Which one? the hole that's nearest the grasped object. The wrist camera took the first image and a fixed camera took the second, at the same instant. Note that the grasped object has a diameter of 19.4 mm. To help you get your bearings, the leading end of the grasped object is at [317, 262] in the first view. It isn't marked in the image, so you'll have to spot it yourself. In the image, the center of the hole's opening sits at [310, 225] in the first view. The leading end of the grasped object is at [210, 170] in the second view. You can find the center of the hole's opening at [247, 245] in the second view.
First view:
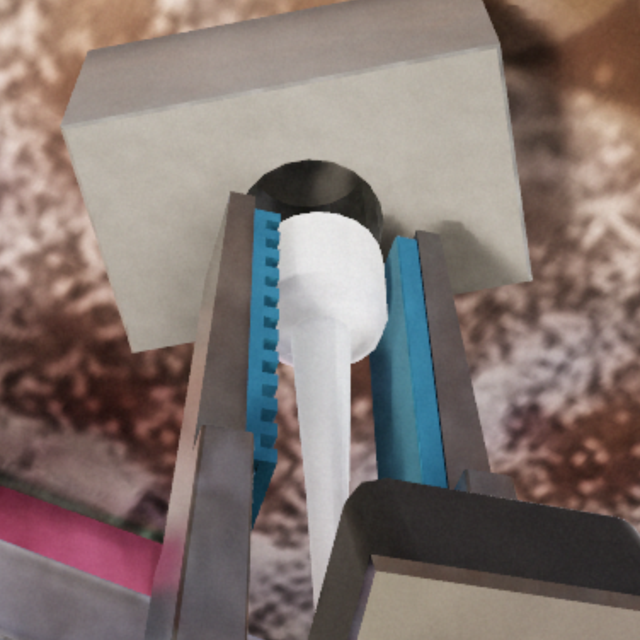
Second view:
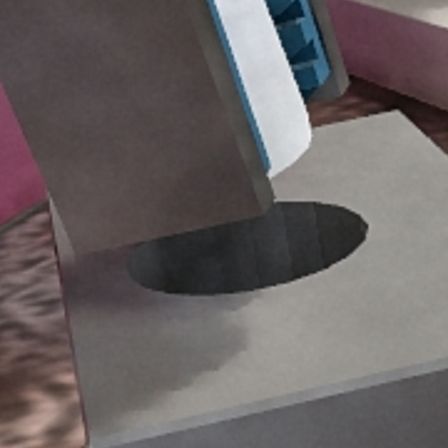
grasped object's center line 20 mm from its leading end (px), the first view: [321, 358]
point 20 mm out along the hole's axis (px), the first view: [313, 294]
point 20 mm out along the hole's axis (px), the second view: [208, 30]
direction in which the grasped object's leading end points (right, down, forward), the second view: [0.33, 0.86, 0.40]
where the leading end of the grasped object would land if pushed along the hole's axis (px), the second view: [225, 251]
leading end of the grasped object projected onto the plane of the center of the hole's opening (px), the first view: [316, 236]
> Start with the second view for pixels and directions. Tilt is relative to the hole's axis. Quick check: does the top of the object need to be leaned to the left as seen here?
No.
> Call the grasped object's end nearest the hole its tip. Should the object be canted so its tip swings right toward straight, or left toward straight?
Left
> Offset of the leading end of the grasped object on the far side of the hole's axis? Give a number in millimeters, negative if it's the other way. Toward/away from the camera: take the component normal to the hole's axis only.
-0.7
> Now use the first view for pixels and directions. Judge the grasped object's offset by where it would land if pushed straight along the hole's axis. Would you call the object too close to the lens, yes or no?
No
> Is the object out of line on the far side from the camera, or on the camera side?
On the far side from the camera, 2.0 mm.
